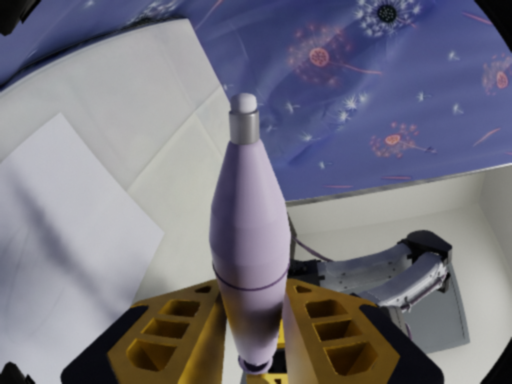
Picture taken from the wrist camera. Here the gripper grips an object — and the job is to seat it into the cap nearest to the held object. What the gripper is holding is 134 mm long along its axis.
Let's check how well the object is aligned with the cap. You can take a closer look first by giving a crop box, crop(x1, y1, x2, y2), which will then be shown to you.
crop(210, 284, 310, 384)
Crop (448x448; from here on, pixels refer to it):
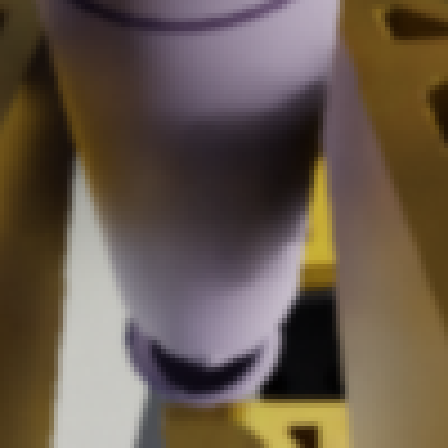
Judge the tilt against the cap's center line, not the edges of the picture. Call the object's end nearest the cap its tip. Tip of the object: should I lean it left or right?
Right.
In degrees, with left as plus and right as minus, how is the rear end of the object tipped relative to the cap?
-8°
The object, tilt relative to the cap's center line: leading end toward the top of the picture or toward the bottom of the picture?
Down
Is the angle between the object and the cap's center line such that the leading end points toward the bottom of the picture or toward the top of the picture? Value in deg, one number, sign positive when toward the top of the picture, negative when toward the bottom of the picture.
-11
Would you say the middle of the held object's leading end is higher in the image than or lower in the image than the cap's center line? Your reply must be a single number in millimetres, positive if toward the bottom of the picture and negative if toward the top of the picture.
-2.1
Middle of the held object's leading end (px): x=210, y=309
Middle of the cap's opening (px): x=196, y=334
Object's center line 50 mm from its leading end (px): x=199, y=154
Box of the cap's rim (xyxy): [133, 275, 261, 394]
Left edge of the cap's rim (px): x=133, y=334
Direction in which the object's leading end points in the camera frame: [0.02, 0.83, 0.56]
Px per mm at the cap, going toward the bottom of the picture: 6.5
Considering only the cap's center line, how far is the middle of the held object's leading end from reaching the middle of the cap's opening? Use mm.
Hard to tell from nearly end-on: about 13 to 30 mm. A look from the side would settle it.
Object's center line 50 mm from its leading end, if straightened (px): x=123, y=248
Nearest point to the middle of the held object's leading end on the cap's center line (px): x=177, y=324
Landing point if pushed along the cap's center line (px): x=226, y=320
